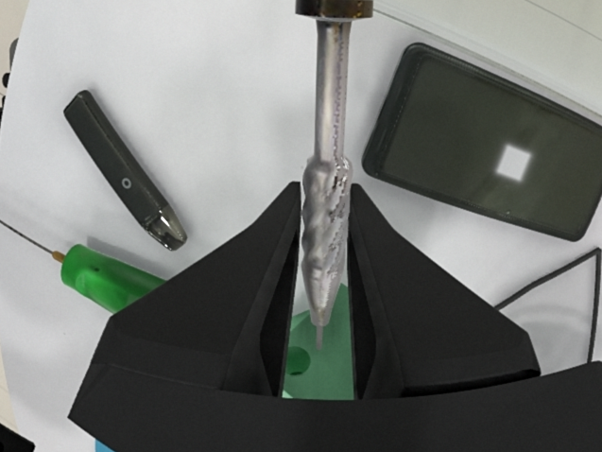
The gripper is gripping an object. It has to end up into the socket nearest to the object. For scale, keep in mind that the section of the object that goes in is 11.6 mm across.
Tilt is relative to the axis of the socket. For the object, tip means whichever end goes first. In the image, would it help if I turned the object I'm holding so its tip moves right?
Yes

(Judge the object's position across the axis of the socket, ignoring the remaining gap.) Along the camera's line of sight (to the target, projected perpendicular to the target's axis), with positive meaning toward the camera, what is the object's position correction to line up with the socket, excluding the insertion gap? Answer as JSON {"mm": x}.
{"mm": 4.6}

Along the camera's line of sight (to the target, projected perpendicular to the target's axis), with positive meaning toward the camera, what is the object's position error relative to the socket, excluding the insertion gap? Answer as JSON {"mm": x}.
{"mm": -4.6}

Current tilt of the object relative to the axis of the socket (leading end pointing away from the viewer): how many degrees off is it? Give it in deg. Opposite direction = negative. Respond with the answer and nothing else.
-15.3

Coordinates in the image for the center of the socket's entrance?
[294, 360]

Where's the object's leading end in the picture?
[318, 347]

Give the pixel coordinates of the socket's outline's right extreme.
[310, 359]

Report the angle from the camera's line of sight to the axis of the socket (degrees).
18.6°

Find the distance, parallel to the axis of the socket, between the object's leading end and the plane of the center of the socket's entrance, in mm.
1.1 mm

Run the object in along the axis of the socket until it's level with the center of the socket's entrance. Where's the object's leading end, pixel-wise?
[318, 348]
